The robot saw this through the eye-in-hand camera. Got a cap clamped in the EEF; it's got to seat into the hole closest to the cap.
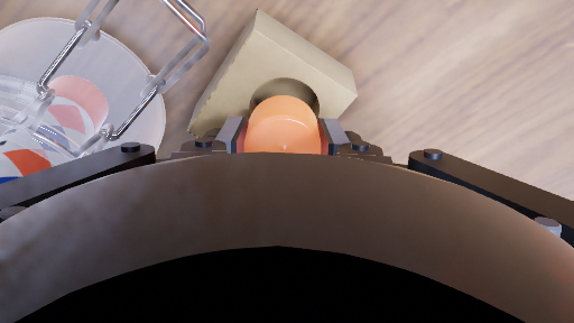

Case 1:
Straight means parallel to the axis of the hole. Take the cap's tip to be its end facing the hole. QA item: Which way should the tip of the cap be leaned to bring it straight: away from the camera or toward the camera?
The tip should be leaned 15° toward the camera.

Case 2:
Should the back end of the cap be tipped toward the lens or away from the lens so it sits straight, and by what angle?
Away from the lens, 15°

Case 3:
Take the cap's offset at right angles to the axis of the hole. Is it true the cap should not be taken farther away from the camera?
Yes

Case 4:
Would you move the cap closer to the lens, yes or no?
Yes
